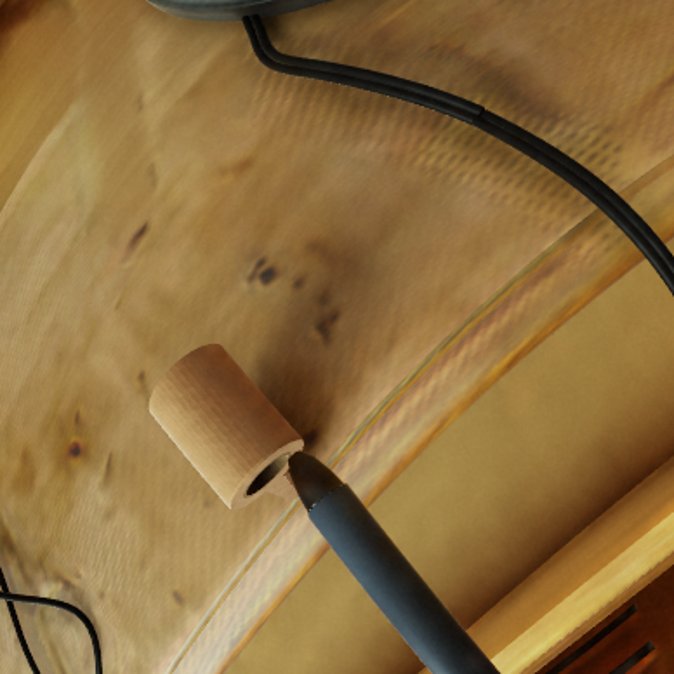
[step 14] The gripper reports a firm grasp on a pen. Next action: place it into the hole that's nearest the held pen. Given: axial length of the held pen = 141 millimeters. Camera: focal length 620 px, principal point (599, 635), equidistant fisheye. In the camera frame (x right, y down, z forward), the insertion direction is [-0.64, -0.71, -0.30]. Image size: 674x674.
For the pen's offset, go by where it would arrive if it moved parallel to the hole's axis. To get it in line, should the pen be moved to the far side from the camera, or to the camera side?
To the far side from the camera, 6.5 mm.
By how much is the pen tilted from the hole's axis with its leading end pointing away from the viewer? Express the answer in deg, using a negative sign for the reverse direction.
8.7
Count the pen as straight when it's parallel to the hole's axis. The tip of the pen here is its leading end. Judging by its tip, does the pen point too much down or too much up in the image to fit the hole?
up
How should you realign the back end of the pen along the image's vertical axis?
Tilt it up
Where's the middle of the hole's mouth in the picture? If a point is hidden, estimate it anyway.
(267, 475)
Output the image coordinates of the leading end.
(293, 454)
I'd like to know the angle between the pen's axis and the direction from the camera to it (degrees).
67.1 degrees
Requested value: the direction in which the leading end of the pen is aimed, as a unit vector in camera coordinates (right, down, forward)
[-0.63, -0.77, -0.14]
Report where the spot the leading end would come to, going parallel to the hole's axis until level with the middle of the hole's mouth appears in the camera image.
(286, 446)
